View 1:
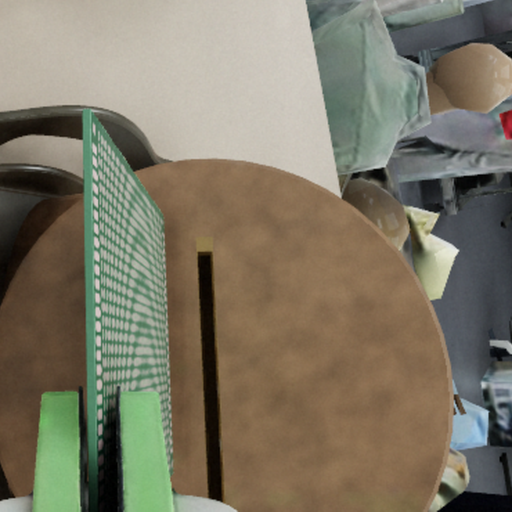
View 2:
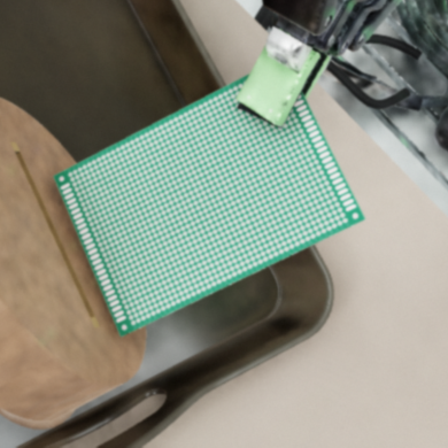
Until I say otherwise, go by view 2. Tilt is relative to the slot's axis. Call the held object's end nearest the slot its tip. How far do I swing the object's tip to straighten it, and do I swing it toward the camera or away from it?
5°, away from the camera

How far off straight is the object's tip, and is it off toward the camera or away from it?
5°, toward the camera

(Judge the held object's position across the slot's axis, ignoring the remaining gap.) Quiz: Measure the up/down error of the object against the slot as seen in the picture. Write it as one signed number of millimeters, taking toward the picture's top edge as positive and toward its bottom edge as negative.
-16.1 mm

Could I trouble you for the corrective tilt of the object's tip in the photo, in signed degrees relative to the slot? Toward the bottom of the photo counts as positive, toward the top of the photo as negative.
+3°

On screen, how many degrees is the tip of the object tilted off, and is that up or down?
3°, up

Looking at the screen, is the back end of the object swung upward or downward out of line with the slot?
downward

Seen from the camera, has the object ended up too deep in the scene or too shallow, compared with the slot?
Too deep

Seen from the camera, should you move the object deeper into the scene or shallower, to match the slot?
Shallower
